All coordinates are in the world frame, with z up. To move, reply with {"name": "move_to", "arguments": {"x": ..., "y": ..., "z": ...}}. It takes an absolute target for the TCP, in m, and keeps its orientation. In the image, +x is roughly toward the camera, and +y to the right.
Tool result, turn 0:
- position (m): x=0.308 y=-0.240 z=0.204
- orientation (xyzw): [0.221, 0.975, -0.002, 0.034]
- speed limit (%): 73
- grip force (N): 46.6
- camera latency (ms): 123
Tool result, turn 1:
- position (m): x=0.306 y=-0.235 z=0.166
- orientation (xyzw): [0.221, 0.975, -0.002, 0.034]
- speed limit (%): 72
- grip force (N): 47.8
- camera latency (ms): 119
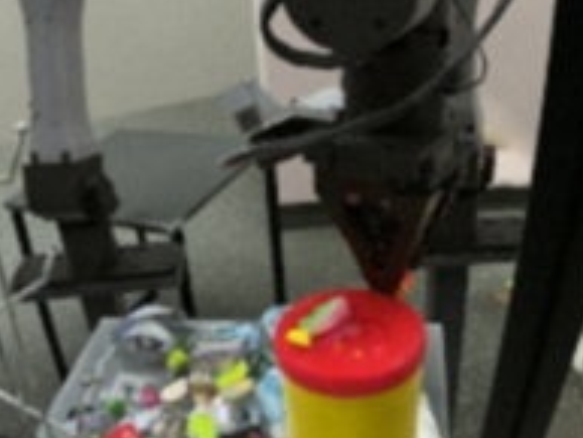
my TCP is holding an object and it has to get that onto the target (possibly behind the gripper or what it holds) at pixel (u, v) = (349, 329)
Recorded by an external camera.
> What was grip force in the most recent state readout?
47.8 N

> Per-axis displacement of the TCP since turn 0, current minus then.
x=-0.002 y=0.005 z=-0.038

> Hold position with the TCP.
{"name": "move_to", "arguments": {"x": 0.306, "y": -0.235, "z": 0.166}}
